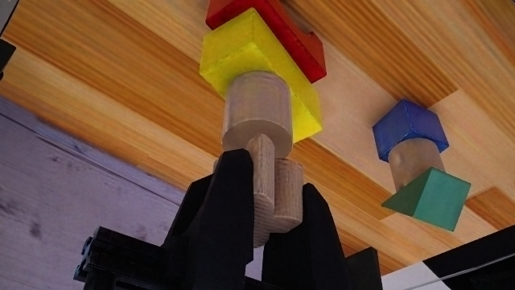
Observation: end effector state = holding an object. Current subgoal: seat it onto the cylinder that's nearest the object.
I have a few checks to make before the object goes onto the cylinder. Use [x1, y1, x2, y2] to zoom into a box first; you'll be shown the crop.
[140, 40, 370, 270]
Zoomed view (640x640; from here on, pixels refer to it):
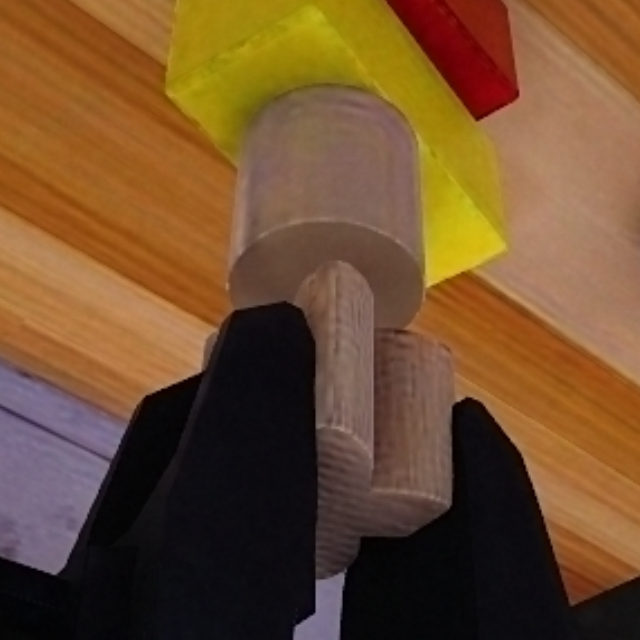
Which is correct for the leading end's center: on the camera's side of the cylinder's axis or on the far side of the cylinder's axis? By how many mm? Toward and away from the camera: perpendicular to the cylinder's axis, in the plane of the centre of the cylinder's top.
5.7 mm to the camera's side
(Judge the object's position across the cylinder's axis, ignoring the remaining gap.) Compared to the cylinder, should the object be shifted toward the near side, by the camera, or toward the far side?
Toward the far side, 5.7 mm.
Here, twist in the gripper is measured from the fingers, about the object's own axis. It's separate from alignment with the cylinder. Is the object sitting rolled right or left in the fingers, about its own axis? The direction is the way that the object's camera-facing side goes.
Right
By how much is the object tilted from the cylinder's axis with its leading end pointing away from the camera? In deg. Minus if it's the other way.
-1
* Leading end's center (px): [328, 348]
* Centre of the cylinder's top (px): [326, 292]
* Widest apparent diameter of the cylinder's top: 200 px
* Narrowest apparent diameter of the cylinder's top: 136 px
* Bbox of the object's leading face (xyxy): [191, 253, 465, 429]
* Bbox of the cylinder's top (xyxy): [226, 219, 426, 355]
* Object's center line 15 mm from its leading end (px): [325, 443]
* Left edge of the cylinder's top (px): [225, 289]
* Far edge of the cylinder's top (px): [325, 356]
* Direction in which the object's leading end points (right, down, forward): [0.03, -0.74, 0.67]
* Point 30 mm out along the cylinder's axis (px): [322, 467]
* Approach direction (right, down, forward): [0.02, -0.74, 0.68]
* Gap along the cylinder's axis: 15.3 mm
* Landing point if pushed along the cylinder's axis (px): [330, 264]
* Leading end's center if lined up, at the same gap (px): [324, 376]
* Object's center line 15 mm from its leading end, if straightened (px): [326, 443]
